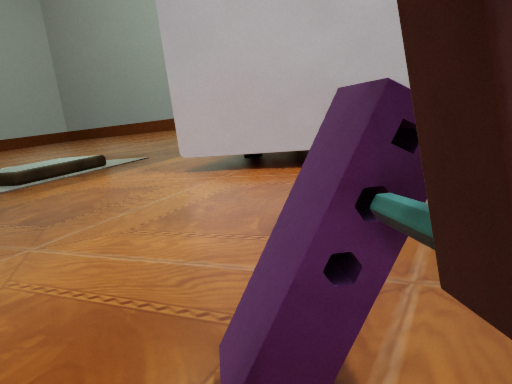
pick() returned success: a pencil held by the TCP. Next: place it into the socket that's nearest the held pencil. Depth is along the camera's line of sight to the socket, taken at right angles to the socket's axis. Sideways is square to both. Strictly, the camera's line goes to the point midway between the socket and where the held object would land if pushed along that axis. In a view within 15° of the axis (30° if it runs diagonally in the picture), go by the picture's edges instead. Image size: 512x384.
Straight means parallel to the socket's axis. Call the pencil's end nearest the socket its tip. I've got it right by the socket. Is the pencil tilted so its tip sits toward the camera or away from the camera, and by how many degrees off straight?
Tip away from the camera, 7°
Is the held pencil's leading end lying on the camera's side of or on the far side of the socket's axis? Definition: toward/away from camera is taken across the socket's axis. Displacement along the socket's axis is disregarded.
Camera's side
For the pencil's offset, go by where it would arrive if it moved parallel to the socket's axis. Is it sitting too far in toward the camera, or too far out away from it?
Too far in toward the camera
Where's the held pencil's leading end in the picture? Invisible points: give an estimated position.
[383, 206]
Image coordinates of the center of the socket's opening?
[374, 204]
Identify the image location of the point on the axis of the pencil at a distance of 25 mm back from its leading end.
[418, 220]
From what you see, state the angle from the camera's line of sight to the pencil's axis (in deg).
20°
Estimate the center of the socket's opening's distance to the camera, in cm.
14.0 cm
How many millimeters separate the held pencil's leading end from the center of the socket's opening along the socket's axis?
11.7 mm
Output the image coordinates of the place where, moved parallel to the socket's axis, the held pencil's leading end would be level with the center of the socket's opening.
[369, 198]
